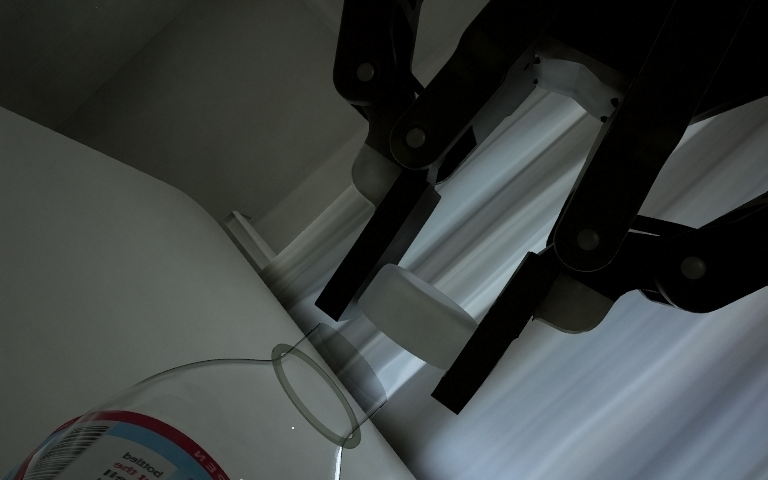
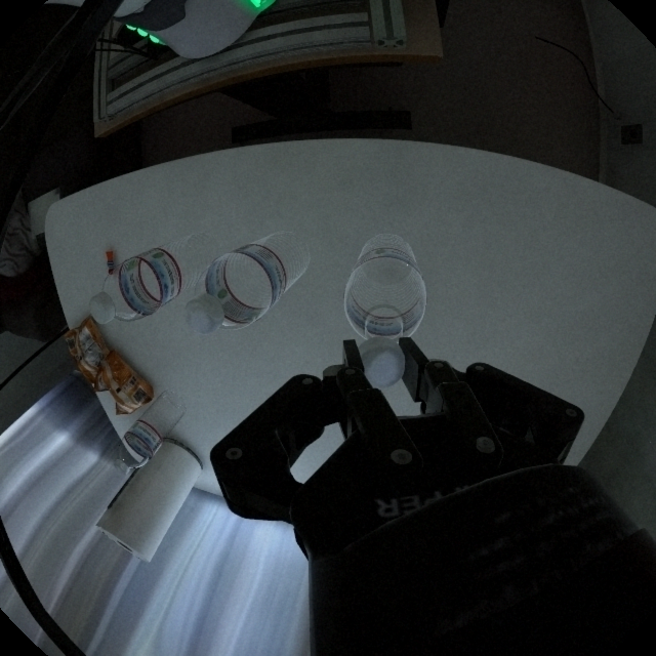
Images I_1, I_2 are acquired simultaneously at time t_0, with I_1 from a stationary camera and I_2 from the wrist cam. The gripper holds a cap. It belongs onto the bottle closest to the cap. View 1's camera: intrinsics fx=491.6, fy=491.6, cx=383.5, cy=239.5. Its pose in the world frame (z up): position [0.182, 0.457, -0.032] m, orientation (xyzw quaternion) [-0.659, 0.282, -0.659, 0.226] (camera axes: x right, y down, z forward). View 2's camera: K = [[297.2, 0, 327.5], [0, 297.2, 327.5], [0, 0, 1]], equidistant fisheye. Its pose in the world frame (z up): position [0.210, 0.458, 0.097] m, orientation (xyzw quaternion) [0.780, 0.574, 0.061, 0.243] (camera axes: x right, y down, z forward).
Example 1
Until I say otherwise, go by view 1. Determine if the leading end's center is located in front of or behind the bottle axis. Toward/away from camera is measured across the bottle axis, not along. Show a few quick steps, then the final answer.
View 1: leading end at (405, 333), bottle at (352, 361)
View 2: leading end at (378, 359), bottle at (383, 333)
Let g be the gap along the axis, d the offset away from view 1's camera, and s the offset downward in view 1
s ≈ 3.2 mm
In view 1 it looks 13.8 mm out along the axis: 0.97 g + 0.23 d = 13.8
In view 2 it looks 14.9 mm out along the axis: 0.46 g + 0.88 d + 0.06 s = 14.9
Solving: g = 11.7 mm, d = 10.6 mm
Answer: behind
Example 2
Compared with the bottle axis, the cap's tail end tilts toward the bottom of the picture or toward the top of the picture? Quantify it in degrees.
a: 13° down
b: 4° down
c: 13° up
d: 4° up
c
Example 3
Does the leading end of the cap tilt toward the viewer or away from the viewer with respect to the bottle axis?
away
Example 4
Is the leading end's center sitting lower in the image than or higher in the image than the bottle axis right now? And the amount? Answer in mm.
lower, 3.2 mm
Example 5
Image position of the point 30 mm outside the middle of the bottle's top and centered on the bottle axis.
(454, 270)
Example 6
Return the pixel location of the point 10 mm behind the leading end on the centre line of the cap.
(429, 299)
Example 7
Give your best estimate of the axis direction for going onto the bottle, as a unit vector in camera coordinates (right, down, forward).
[-0.74, 0.67, 0.03]
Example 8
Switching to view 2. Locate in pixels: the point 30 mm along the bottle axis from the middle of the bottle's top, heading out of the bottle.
(382, 361)
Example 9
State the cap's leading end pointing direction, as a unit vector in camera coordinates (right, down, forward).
[-0.03, -0.35, 0.94]
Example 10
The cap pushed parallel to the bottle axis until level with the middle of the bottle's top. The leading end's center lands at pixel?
(378, 348)
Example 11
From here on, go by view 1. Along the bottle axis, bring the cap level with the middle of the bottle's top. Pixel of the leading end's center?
(369, 365)
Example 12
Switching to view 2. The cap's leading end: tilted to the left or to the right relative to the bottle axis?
left
